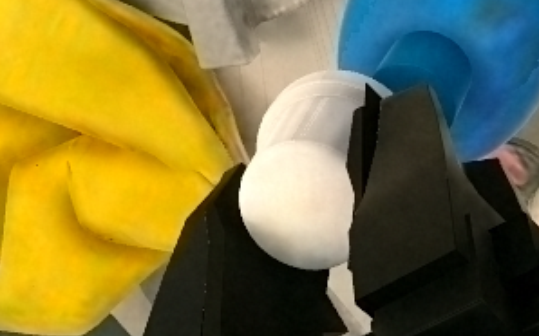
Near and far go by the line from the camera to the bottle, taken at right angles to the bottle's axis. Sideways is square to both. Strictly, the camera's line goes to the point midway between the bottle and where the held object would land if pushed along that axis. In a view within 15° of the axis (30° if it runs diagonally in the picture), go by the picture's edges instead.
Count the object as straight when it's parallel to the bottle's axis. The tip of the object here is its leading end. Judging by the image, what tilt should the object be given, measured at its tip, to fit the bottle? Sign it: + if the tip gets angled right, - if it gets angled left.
2°
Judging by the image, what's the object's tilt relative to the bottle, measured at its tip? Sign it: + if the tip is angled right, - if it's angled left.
-2°
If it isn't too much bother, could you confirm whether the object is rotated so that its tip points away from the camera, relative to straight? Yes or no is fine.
Yes
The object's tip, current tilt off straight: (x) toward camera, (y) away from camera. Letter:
y
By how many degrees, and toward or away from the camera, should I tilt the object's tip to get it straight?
13 degrees, toward the camera.
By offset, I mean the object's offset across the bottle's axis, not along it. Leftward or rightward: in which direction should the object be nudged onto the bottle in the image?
Rightward
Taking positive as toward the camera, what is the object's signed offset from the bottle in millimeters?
-6.9 mm
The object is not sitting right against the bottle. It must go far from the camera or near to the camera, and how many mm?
Near to the camera, by 6.9 mm.
